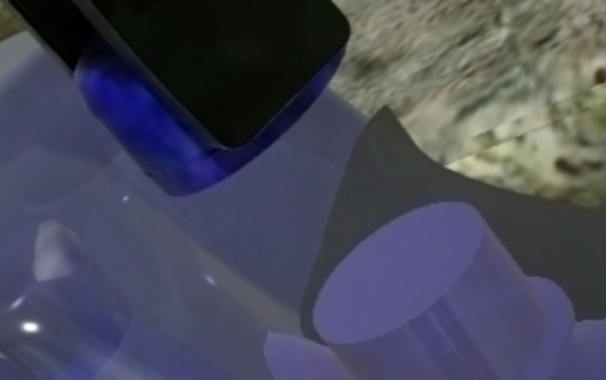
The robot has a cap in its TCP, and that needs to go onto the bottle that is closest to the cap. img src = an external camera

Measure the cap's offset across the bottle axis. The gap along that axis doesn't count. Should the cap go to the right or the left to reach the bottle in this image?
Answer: The right
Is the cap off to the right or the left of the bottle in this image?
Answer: The left
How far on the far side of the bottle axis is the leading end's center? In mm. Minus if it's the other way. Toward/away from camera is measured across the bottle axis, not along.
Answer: 4
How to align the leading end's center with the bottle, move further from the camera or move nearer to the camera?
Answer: nearer
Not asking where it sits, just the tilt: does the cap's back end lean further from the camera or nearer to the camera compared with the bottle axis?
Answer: further
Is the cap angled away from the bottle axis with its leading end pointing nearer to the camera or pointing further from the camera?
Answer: nearer
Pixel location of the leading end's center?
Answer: x=252, y=110
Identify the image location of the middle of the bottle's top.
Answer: x=396, y=270
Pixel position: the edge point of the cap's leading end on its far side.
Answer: x=232, y=81
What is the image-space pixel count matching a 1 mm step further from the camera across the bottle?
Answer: 3.5
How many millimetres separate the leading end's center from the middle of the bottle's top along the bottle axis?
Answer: 28 mm
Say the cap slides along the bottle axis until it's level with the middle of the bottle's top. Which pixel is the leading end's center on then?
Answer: x=374, y=268
